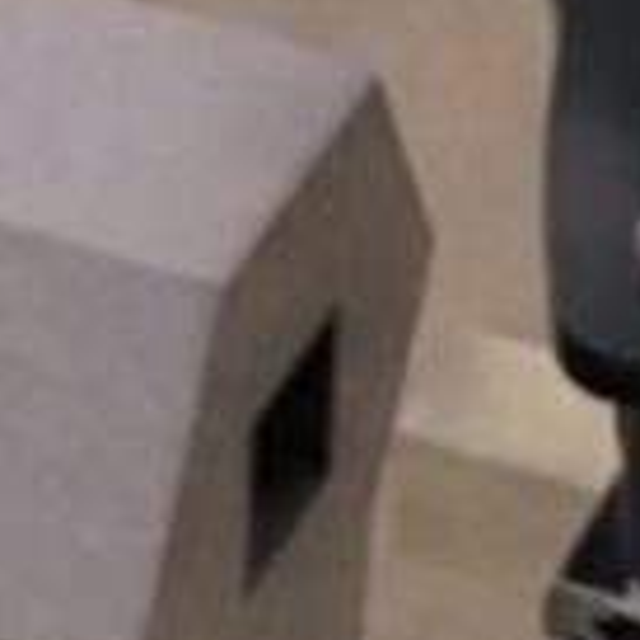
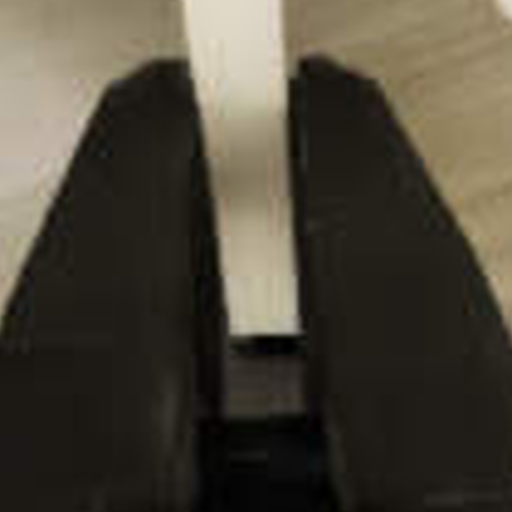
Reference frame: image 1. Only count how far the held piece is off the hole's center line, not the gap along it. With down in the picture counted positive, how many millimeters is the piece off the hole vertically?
-2.9 mm
